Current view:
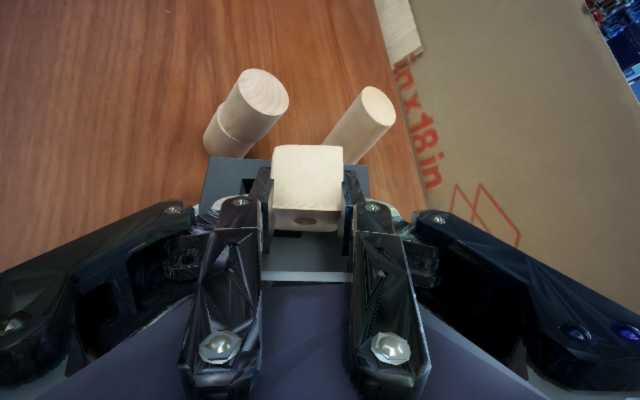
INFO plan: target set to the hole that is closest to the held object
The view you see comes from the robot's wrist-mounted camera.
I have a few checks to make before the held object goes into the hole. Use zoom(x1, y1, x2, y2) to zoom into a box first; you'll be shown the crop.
zoom(170, 100, 400, 330)
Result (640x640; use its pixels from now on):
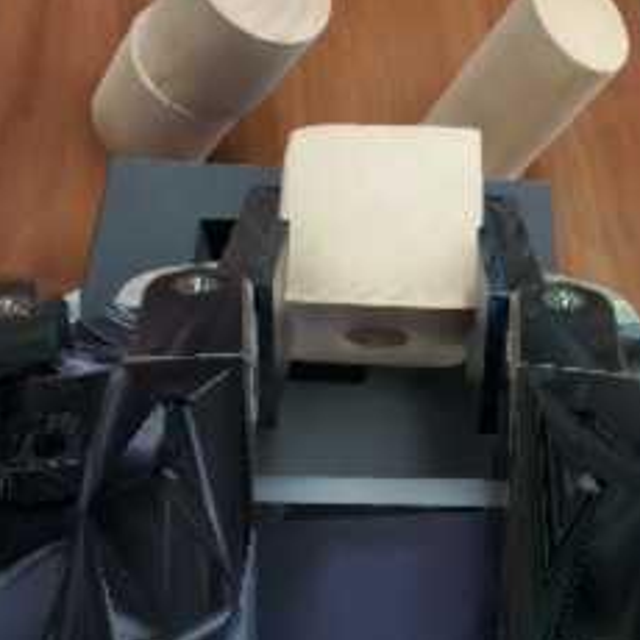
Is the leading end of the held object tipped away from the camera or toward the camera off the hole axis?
Away
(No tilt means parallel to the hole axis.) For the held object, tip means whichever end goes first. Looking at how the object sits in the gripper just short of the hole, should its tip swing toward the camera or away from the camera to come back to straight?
Its tip should swing 7° toward the camera.
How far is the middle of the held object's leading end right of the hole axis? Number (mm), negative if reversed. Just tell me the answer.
+17
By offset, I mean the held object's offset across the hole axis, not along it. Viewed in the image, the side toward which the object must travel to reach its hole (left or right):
Left
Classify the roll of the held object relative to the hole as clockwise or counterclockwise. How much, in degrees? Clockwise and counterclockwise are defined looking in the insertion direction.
0°
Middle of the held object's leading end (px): (378, 284)
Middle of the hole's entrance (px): (279, 295)
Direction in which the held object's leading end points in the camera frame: [-0.06, 0.36, 0.93]
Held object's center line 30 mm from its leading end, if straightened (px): (383, 186)
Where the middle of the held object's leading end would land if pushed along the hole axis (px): (377, 291)
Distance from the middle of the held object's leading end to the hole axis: 17 mm
